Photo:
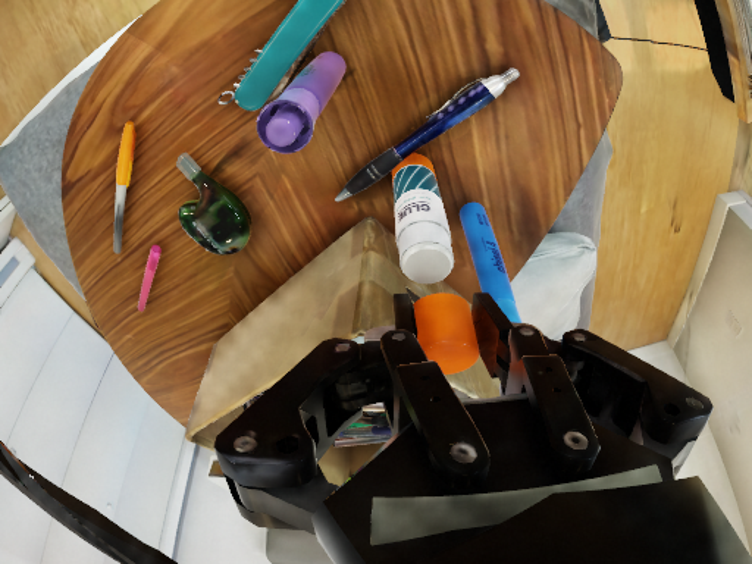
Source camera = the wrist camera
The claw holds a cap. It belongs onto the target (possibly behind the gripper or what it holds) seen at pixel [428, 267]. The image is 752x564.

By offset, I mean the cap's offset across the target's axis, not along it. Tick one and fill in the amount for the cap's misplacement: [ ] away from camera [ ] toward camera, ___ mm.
Away from camera, 14.6 mm
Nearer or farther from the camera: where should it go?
nearer
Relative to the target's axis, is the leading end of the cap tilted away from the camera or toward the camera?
toward
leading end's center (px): [439, 312]
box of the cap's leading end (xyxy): [408, 292, 469, 329]
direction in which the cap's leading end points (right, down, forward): [-0.01, -0.75, 0.66]
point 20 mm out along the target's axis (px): [432, 298]
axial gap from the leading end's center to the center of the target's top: 14.5 mm
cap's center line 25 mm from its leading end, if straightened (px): [444, 357]
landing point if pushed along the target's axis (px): [436, 289]
